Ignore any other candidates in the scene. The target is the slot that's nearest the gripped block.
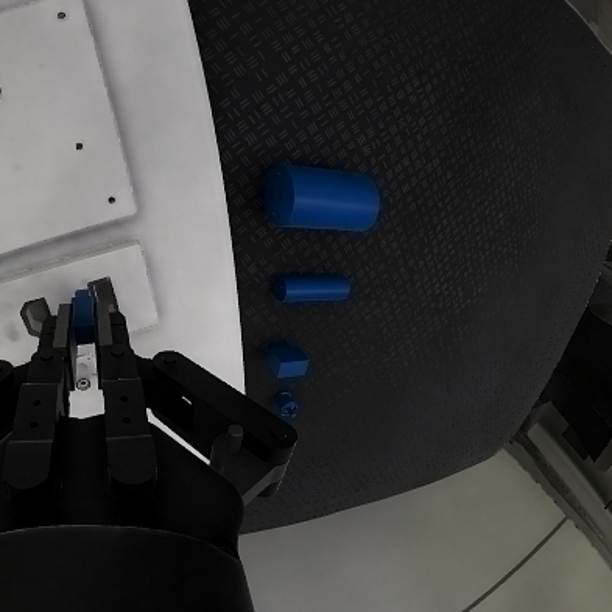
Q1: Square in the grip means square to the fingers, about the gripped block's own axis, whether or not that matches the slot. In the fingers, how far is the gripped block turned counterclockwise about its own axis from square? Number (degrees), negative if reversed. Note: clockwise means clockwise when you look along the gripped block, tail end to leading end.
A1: 6
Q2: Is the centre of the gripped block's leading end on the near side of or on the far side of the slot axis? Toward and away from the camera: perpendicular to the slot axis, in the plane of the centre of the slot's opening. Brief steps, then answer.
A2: Leading end at (85, 305), slot at (104, 299)
Gap along the axis ≈ 14.2 mm
Pushed straight in, it lands at (83, 292)
Its miss has a component of 10.7 px to the near side
Scale that way ≈ 1.69 px/mm
Offset = 10.7 / 1.69 = 6.3 mm
Final answer: near side
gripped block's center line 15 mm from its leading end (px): (85, 322)
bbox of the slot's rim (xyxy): [93, 282, 114, 316]
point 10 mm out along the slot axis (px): (106, 308)
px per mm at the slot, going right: 1.9
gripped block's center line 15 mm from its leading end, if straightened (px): (87, 321)
